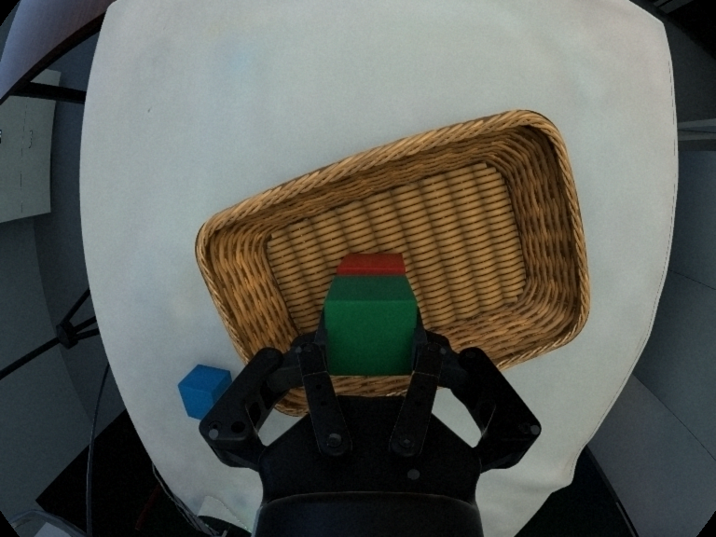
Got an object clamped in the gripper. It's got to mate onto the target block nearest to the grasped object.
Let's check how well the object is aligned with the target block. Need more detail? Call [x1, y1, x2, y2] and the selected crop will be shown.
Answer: [290, 240, 420, 370]
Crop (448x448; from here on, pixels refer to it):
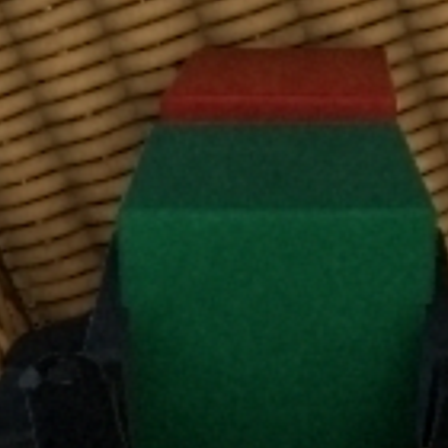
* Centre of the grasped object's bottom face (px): x=276, y=233
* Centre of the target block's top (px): x=279, y=208
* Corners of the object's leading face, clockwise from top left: x=150, y=121, x=400, y=119, x=392, y=336, x=160, y=336
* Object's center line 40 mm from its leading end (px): x=276, y=322
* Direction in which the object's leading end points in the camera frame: [0.04, -0.26, 0.97]
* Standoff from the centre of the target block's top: 8 mm
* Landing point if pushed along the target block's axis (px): x=278, y=218
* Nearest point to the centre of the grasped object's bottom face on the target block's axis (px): x=277, y=222
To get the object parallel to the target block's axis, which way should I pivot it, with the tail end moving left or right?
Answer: Left
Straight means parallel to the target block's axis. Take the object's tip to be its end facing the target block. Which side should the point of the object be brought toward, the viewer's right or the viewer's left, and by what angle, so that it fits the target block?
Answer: The viewer's right, 3°
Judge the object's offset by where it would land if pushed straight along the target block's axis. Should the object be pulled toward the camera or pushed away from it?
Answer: pulled
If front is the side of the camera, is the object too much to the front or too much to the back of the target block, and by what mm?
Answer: Too much to the back, 2 mm.
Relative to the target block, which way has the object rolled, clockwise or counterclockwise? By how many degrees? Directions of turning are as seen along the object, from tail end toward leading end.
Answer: Clockwise, 1°
